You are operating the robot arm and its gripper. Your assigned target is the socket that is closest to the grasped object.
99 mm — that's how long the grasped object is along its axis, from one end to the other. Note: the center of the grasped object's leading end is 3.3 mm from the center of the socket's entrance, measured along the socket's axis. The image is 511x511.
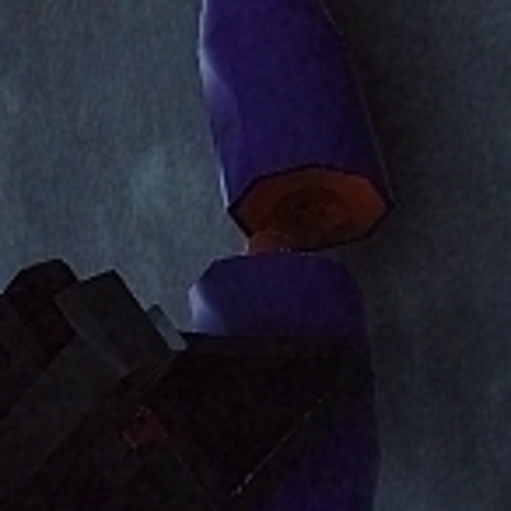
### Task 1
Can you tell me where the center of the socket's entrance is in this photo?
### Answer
(312, 208)
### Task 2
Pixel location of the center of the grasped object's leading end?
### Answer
(269, 234)
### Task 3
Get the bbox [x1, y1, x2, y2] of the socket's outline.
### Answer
[274, 187, 350, 229]
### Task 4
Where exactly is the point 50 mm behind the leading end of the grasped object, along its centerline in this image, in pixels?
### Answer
(296, 426)
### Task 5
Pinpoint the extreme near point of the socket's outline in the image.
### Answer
(307, 187)
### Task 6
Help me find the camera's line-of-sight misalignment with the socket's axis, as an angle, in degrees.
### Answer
56°
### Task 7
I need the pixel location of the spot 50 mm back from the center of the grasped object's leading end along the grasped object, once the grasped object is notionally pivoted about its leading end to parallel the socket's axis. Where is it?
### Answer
(315, 422)
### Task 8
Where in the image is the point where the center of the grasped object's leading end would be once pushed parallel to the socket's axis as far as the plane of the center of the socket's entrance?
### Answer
(266, 222)
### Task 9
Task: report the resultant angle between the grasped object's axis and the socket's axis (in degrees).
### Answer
5°
